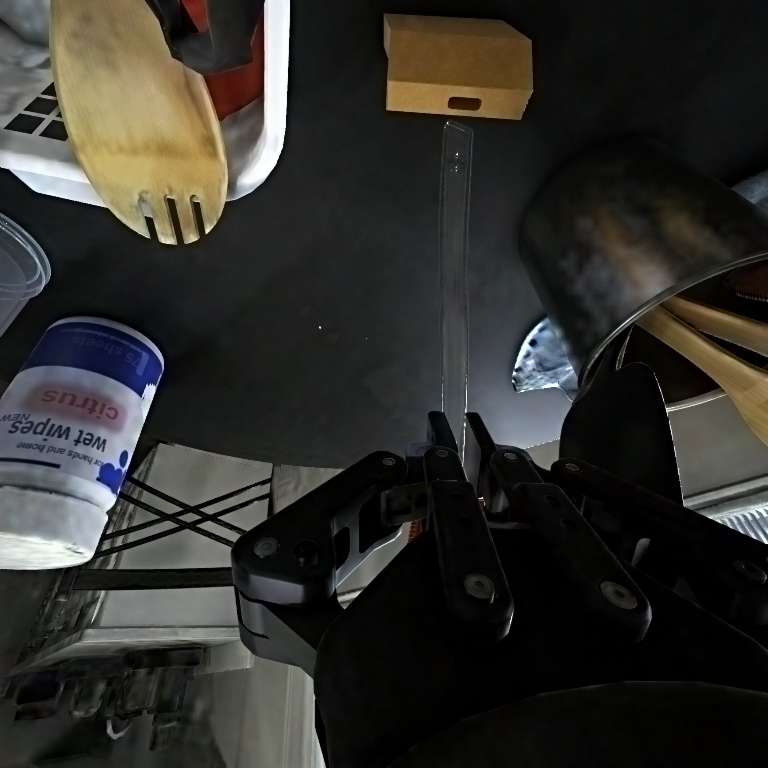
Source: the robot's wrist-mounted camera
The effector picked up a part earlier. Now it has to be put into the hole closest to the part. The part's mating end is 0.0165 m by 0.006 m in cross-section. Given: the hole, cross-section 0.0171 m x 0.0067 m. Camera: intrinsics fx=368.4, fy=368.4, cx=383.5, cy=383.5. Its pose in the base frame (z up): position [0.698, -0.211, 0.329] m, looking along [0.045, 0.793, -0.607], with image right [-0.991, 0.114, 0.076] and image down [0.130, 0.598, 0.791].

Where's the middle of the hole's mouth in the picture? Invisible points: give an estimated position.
(464, 103)

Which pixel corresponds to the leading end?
(458, 125)

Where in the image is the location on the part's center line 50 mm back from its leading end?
(455, 219)

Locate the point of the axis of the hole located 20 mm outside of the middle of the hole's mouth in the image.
(463, 136)

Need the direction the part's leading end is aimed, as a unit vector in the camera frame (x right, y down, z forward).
[0.06, -0.99, 0.12]

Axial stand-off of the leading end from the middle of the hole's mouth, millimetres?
12.9 mm

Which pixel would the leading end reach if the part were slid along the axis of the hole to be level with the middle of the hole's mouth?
(459, 104)

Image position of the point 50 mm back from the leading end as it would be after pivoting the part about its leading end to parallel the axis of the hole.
(457, 213)

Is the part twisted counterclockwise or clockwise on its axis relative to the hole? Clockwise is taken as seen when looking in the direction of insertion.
clockwise

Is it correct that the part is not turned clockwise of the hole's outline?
No

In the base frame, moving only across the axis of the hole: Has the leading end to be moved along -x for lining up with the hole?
yes

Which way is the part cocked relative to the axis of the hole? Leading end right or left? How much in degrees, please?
right, 1°

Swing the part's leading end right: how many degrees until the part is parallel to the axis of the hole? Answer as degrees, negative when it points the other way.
-1

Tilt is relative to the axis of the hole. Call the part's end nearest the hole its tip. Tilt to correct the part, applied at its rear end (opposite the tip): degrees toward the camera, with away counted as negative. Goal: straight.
5°

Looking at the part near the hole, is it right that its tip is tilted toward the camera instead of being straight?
Yes

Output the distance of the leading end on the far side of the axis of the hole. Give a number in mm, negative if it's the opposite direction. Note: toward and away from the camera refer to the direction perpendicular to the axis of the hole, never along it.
0.2

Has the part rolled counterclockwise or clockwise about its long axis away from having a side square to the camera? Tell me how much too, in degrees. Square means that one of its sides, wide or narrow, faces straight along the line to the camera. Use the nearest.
clockwise, 32°

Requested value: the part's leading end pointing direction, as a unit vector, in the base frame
[-0.19, -0.49, -0.85]

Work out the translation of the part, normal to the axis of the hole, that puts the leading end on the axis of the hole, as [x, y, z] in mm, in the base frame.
[-2.4, -0.3, 0.6]

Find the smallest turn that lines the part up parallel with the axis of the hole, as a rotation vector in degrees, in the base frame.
[5, -1, -1]
